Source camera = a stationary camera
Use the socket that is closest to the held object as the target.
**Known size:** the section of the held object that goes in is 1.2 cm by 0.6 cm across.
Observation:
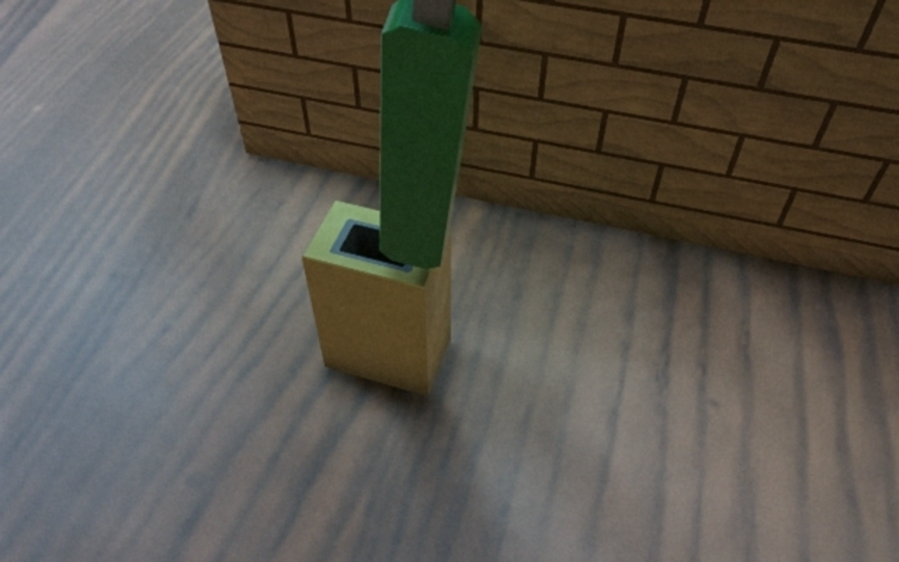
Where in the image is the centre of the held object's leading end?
[413, 252]
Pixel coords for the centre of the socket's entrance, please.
[378, 244]
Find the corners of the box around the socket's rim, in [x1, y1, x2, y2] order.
[338, 223, 417, 267]
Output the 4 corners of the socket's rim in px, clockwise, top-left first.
[353, 223], [417, 239], [403, 267], [338, 250]
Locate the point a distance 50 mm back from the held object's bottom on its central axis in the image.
[428, 79]
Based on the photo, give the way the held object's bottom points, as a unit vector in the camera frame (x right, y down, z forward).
[-0.08, 0.45, 0.89]
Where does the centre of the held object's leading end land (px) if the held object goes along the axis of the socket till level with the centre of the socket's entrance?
[414, 270]
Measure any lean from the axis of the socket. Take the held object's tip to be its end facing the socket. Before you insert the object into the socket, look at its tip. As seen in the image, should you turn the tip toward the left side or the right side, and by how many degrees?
The right side, 3 degrees
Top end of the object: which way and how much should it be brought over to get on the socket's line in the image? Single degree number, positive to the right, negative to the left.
-3°
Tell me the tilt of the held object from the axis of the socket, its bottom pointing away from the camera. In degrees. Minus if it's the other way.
13
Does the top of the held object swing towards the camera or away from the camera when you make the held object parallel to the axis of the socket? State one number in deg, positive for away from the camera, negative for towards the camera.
13
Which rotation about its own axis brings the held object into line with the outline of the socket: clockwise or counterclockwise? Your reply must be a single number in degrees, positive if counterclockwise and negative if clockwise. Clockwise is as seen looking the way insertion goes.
-5
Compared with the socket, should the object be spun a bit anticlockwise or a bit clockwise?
clockwise
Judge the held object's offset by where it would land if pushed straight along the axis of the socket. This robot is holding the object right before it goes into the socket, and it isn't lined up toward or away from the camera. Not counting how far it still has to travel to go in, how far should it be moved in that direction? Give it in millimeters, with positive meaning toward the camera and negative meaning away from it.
-8 mm
